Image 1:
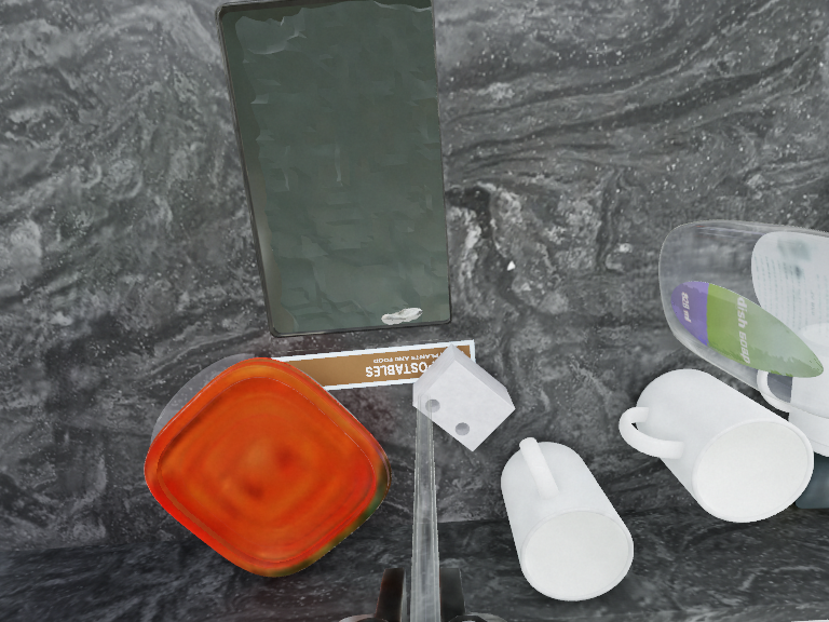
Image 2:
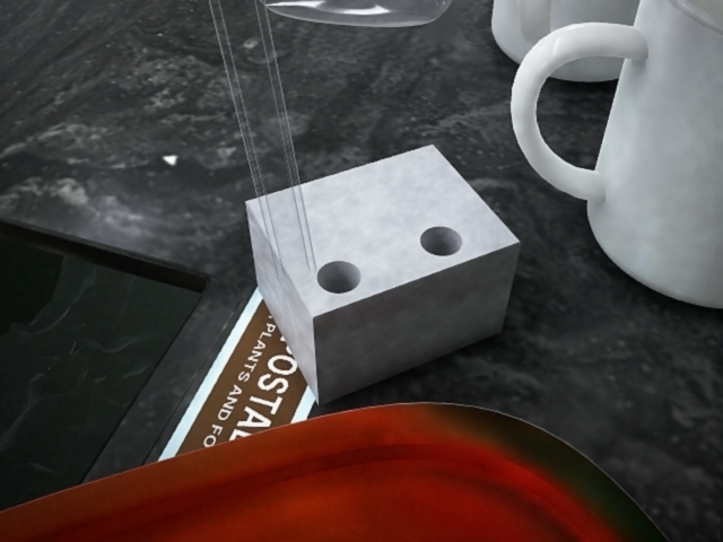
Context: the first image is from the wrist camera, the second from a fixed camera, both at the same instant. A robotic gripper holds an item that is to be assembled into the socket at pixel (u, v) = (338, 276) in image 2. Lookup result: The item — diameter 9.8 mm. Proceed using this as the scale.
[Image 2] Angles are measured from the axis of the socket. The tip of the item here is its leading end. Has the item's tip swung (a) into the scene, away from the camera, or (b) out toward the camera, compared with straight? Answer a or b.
b
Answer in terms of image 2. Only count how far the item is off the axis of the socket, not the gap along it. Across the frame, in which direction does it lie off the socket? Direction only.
left
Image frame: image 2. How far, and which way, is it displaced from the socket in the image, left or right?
10 mm left
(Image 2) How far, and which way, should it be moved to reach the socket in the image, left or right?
10 mm right
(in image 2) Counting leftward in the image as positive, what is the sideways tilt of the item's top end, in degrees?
5°
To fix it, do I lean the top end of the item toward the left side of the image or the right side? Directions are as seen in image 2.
Right side
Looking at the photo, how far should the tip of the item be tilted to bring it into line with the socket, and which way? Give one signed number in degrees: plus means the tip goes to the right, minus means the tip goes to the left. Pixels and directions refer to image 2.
-5°
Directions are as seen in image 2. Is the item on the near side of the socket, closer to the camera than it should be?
Yes
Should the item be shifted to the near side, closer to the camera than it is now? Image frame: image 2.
No
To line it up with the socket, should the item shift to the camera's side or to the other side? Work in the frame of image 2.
the other side
